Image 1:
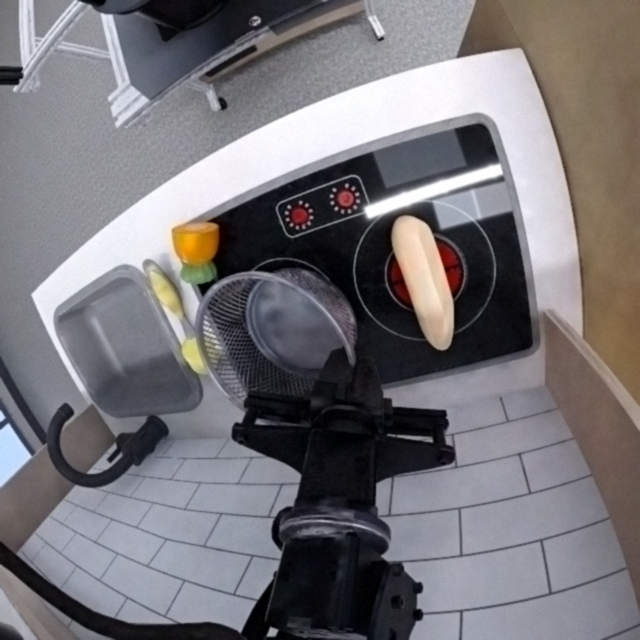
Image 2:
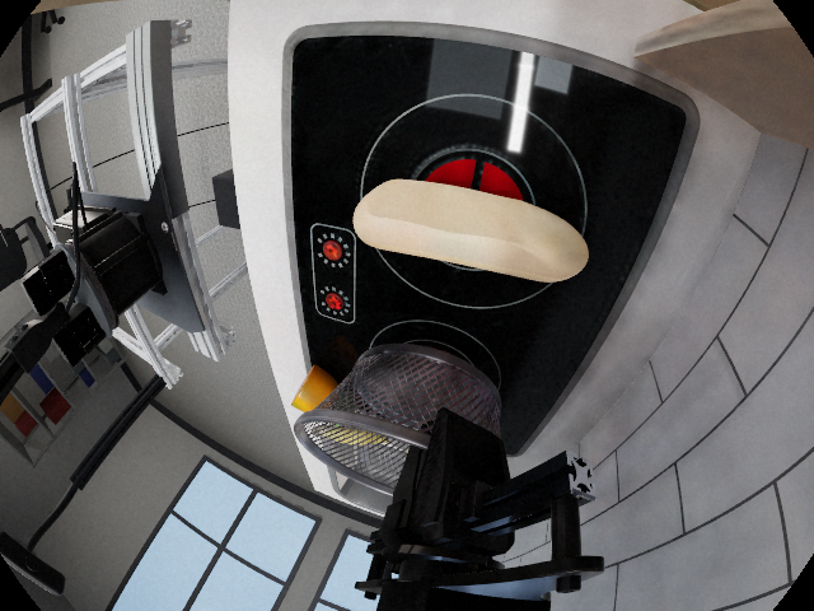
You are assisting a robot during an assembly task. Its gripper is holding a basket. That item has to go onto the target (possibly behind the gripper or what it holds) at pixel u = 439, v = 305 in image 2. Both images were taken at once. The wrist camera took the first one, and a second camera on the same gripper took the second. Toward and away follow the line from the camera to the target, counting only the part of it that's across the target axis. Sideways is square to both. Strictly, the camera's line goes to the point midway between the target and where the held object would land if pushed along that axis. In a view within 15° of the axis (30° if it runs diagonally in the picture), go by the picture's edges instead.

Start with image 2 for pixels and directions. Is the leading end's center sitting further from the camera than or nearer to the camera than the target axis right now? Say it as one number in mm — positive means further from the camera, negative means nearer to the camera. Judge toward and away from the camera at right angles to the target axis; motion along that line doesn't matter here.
35.8
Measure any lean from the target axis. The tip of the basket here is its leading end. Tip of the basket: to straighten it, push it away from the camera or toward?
Away
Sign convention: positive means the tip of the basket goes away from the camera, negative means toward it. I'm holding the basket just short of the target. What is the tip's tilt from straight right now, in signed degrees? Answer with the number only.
-7.5
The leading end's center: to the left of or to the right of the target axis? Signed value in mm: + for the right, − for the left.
10.0
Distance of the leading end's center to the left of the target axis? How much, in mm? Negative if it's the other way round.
-10.0
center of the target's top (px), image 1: (351, 287)
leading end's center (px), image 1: (300, 324)
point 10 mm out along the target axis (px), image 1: (350, 291)
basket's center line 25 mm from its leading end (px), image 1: (285, 340)
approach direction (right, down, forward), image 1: [0.23, -0.40, 0.89]
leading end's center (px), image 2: (426, 392)
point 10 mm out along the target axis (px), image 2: (434, 316)
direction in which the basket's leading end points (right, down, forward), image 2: [0.32, -0.67, 0.67]
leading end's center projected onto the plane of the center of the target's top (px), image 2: (439, 354)
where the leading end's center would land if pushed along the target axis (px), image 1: (311, 307)
